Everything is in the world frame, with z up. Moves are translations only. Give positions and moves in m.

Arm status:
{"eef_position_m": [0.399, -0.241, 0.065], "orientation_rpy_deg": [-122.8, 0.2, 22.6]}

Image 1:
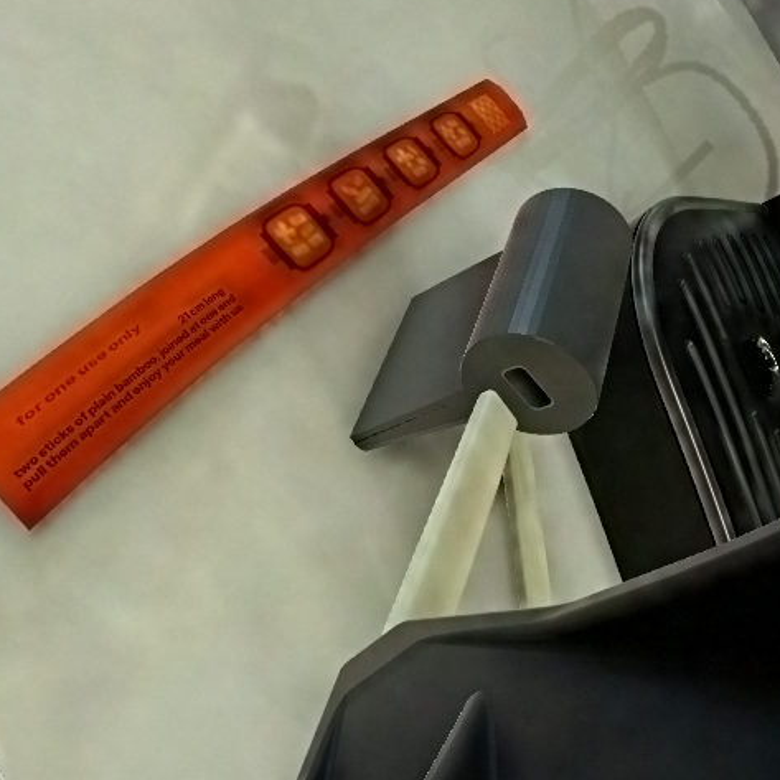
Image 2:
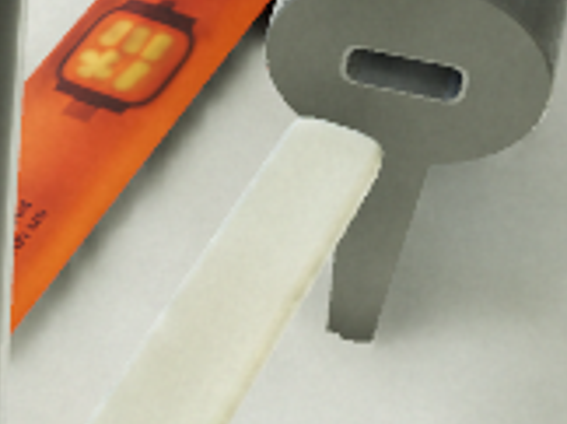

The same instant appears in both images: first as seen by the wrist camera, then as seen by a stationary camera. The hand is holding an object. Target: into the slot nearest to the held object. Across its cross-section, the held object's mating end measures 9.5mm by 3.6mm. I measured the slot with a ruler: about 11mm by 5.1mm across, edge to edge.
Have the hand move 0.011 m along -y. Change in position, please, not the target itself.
[0.000, -0.011, 0.000]
